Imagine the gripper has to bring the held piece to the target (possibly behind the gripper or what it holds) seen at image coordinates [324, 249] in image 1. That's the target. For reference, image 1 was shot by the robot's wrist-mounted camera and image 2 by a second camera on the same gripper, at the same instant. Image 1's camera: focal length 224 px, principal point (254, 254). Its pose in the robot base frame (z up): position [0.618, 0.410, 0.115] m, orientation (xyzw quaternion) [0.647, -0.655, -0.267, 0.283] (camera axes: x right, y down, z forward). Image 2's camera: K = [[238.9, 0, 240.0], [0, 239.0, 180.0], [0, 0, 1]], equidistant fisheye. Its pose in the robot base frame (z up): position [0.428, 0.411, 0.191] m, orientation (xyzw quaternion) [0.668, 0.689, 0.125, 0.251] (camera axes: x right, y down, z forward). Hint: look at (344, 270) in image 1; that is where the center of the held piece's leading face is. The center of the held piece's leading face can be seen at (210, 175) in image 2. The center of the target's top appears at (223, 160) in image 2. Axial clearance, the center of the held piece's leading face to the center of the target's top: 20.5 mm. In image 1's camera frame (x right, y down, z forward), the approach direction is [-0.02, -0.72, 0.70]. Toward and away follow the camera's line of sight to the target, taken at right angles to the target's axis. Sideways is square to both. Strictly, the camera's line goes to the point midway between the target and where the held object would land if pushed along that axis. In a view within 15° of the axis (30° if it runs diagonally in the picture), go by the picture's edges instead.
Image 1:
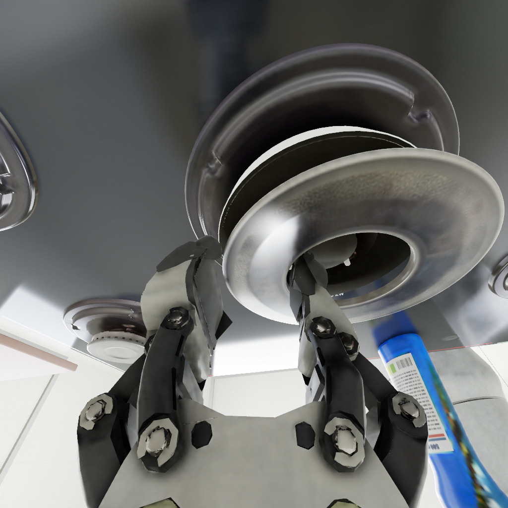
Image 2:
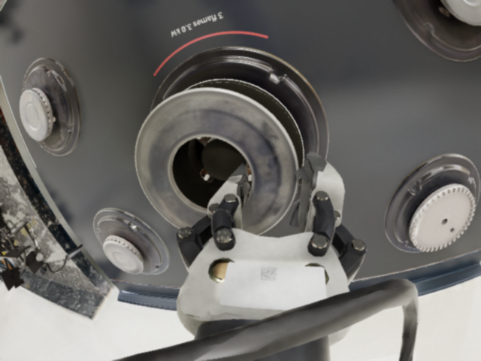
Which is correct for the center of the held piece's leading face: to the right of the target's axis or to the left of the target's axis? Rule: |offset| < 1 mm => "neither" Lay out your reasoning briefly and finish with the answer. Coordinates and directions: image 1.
Leading end at (344, 270), target at (324, 249)
Gap along the axis ≈ 20.5 mm
Pushed straight on, it lands at (334, 245)
Its miss has a component of 10.7 px to the right
Scale that way ≈ 1.67 px/mm
Offset = 10.7 / 1.67 = 6.4 mm
=> Right

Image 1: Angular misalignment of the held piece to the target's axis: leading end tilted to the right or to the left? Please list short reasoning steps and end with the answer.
Leading end at (344, 270)
10 mm back along its center line: (349, 285)
If it were straight, that would be at (350, 285)
The difference has a component of 0.7 px to the left
At about 2.0 px/mm, that's 0.7 / 2.0 = 0.4 mm
Its rear end leans asin(0.4 / 10) = 2° that way, so its leading end points to the right
=> Right

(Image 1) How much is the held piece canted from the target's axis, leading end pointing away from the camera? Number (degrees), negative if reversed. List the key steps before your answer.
Leading end at (344, 270)
10 mm back along its center line: (349, 285)
If it were straight, that would be at (350, 285)
The difference has a component of 0.3 px further from the camera
At about 1.04 px/mm, that's 0.3 / 1.04 = 0.3 mm
Its rear end leans asin(0.3 / 10) = 2° that way, so its leading end points nearer to the camera
=> -2

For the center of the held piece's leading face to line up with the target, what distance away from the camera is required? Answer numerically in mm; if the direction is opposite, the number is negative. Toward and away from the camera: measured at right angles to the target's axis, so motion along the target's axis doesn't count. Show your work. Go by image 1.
Image 1: leading end at (344, 270), target at (324, 249)
Image 2: leading end at (210, 175), target at (223, 160)
Let g be the gap along the axis, d the offset away from image 1's camera, and s the offset to the right in image 1
s ≈ 6.4 mm
In image 1 it looks 14.7 mm out along the axis: 0.74 g + 0.67 d - 0.02 s = 14.7
In image 2 it looks 15.0 mm out along the axis: 0.5 g - 0.49 d + 0.71 s = 15.0
Solving: g = 20.5 mm, d = -0.5 mm
=> 0.5
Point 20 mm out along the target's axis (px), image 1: (333, 273)
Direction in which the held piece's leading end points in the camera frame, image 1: [-0.01, -0.75, 0.66]
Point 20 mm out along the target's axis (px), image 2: (217, 171)
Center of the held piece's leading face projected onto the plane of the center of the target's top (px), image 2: (217, 163)

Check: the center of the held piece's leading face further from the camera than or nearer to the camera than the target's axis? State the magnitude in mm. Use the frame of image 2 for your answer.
Further, 5.6 mm

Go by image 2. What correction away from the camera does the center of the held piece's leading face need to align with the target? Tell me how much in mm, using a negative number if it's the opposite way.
-5.6

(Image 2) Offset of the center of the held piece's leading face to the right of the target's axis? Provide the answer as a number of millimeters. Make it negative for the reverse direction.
-3.1
